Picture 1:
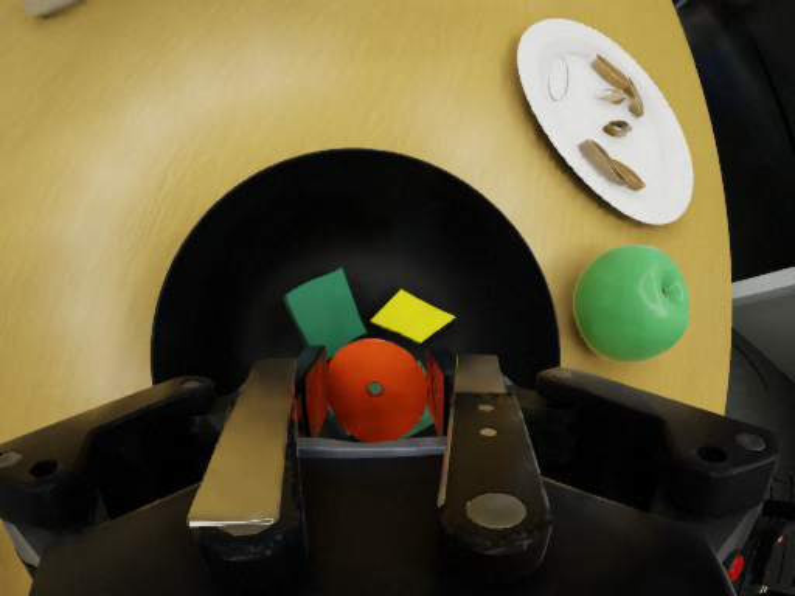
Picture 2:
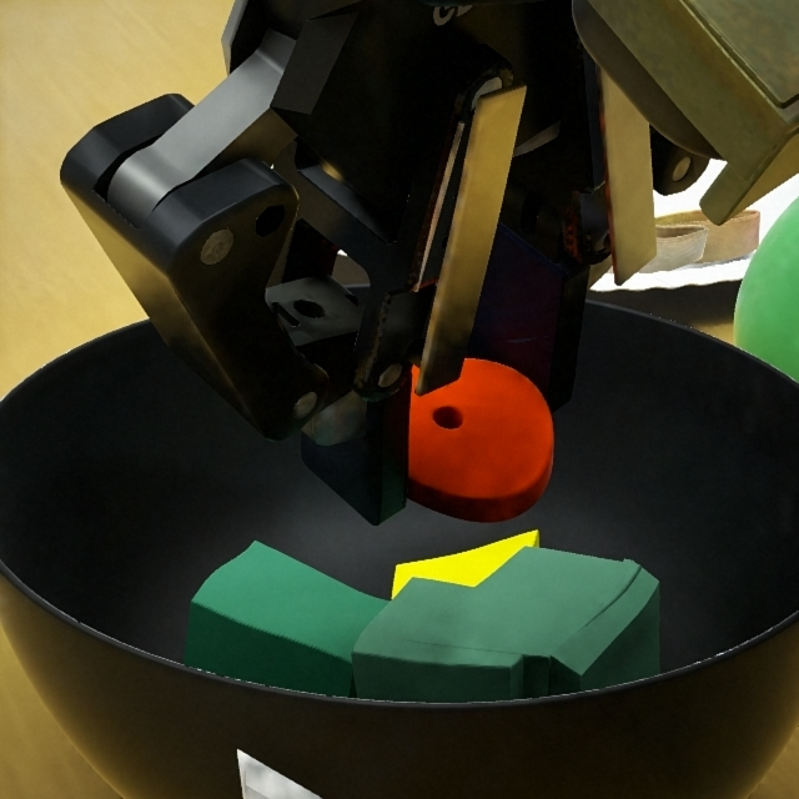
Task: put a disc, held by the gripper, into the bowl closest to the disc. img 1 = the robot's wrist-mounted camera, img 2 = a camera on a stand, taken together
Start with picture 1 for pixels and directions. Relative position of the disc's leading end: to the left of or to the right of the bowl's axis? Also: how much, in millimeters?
1.4 mm left

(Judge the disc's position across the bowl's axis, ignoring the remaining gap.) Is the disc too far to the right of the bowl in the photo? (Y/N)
N

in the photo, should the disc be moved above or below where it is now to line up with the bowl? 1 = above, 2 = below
1

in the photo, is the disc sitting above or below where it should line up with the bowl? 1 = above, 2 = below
2

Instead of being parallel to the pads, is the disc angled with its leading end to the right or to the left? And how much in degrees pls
1 degree right

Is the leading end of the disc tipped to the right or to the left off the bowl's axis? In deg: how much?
14 degrees right

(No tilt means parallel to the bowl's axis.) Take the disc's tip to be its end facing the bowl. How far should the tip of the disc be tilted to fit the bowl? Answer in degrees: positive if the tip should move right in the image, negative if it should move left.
-14°

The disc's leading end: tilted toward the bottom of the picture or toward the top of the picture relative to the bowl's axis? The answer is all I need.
up
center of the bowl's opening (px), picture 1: (376, 350)
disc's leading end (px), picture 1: (377, 390)
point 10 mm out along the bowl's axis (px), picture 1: (382, 349)
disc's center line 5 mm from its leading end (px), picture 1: (377, 394)
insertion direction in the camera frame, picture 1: [-0.27, 0.18, 0.95]
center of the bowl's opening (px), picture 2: (415, 459)
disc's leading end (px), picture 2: (459, 454)
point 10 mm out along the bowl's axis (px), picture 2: (416, 412)
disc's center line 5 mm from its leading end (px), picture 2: (460, 435)
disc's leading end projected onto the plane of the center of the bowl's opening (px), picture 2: (458, 490)
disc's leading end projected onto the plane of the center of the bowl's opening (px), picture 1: (372, 389)

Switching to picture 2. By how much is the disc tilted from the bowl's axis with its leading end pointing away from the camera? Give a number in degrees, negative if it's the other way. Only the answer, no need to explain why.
20

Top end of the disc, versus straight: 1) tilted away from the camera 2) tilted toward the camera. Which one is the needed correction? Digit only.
1
